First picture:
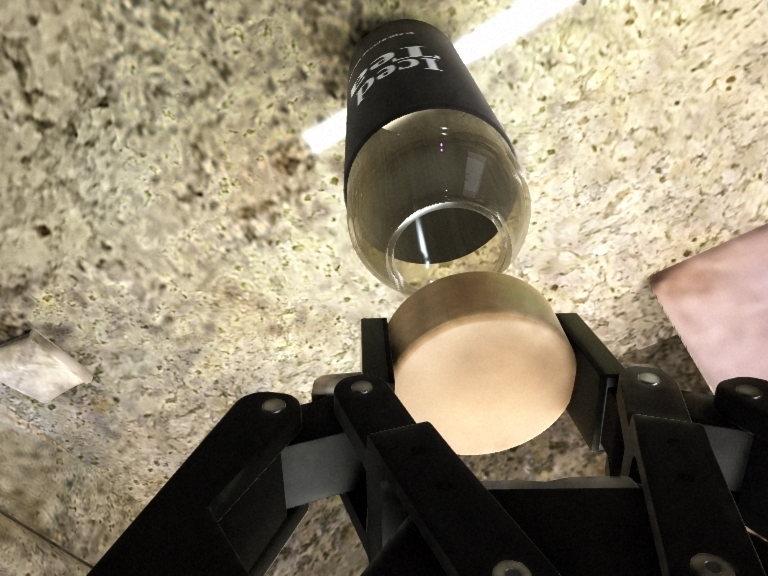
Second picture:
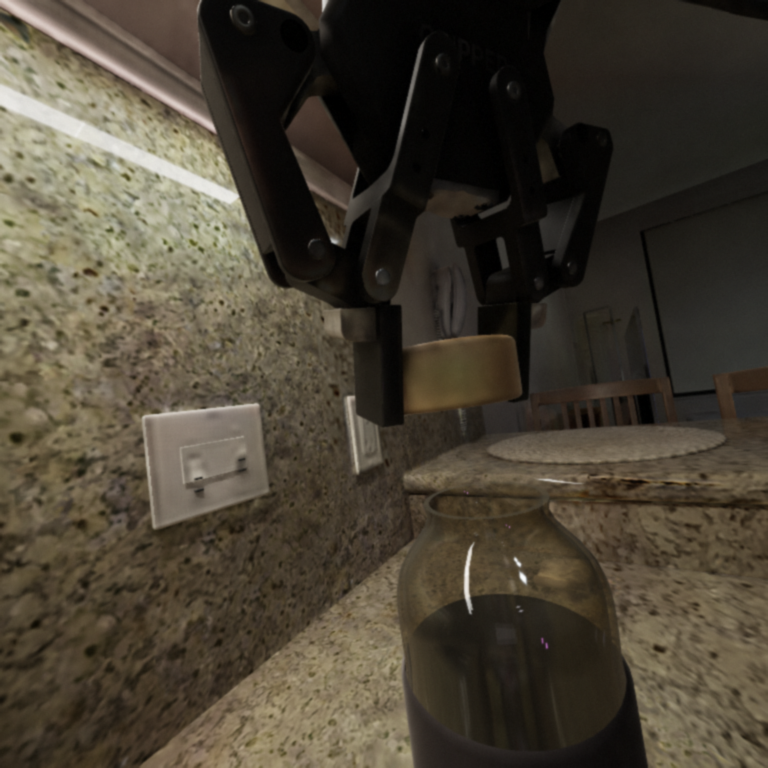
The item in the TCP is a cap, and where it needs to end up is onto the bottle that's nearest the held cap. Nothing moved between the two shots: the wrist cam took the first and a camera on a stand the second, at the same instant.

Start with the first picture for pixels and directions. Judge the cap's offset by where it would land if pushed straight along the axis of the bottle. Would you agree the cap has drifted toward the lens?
No
